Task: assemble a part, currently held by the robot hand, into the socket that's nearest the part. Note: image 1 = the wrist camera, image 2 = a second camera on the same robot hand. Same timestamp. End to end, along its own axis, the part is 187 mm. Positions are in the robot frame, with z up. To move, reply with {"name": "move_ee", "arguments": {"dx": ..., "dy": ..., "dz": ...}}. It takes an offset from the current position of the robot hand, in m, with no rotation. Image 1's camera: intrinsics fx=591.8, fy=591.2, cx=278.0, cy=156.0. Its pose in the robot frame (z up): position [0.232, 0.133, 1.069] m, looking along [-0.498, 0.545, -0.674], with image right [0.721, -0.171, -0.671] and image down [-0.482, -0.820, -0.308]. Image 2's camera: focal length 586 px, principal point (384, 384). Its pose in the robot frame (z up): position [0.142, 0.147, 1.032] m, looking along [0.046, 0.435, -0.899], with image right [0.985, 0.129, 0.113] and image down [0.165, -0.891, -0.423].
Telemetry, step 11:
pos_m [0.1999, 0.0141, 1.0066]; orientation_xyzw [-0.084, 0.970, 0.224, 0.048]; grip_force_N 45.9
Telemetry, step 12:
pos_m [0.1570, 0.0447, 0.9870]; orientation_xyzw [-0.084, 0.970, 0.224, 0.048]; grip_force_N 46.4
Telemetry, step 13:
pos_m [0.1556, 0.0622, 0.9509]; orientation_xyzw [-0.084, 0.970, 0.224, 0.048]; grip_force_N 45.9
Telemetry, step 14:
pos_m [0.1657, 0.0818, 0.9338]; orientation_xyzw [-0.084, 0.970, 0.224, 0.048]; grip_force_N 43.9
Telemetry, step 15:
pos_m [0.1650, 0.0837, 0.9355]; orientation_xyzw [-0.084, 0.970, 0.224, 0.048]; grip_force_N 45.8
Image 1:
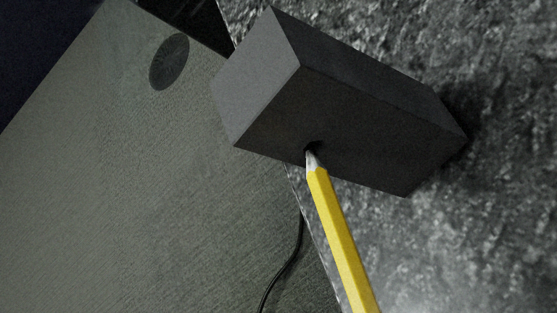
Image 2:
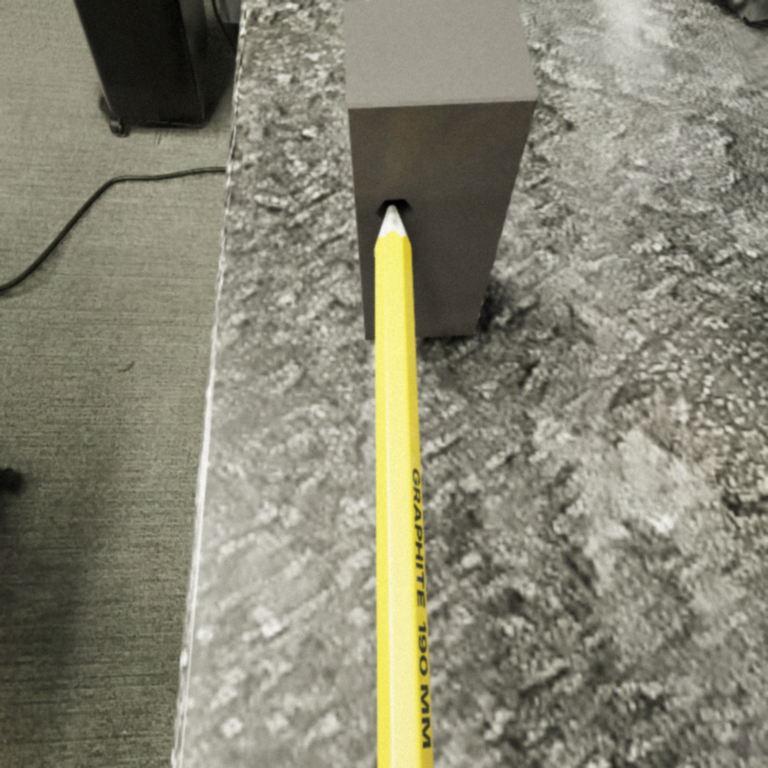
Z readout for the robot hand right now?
0.9355
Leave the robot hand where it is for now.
{"name": "move_ee", "arguments": {"dx": 0.0000, "dy": 0.0000, "dz": 0.0000}}
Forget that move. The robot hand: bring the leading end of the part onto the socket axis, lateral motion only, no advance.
{"name": "move_ee", "arguments": {"dx": 0.0010, "dy": 0.0002, "dz": -0.0027}}
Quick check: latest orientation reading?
[-0.084, 0.970, 0.224, 0.048]
